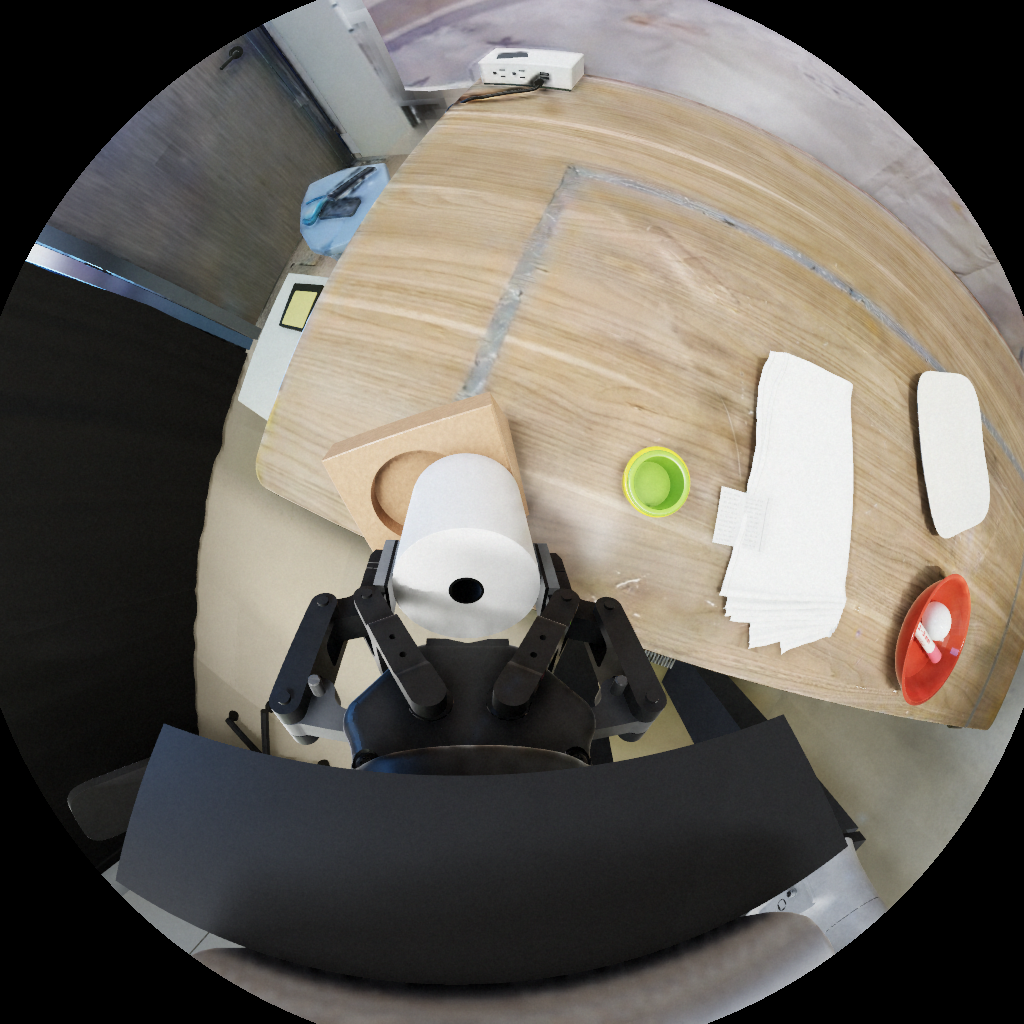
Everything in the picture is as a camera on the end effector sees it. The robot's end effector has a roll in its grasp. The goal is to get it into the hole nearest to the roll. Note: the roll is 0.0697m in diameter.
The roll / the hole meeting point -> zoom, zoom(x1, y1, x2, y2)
zoom(300, 320, 660, 680)
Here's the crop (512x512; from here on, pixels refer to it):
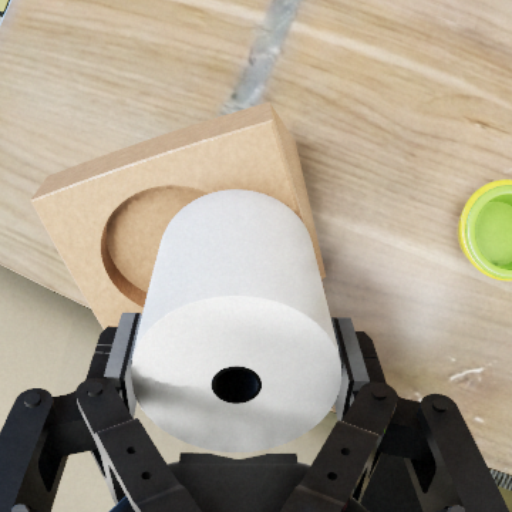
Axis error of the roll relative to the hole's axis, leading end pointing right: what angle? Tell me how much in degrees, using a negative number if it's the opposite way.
+1
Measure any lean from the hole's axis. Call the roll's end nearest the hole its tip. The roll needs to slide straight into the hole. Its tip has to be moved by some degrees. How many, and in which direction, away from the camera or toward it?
3 degrees, toward the camera.
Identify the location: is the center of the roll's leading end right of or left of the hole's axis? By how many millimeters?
Right, 27.7 mm
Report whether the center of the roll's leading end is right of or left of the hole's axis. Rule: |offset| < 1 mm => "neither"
Right
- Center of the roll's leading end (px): (236, 261)
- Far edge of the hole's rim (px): (173, 315)
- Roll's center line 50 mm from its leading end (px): (236, 328)
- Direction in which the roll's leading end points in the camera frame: [-0.10, -0.52, 0.85]
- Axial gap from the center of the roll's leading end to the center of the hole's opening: 4.9 mm
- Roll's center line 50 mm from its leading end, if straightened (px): (236, 334)
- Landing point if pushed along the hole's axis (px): (236, 255)
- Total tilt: 3°
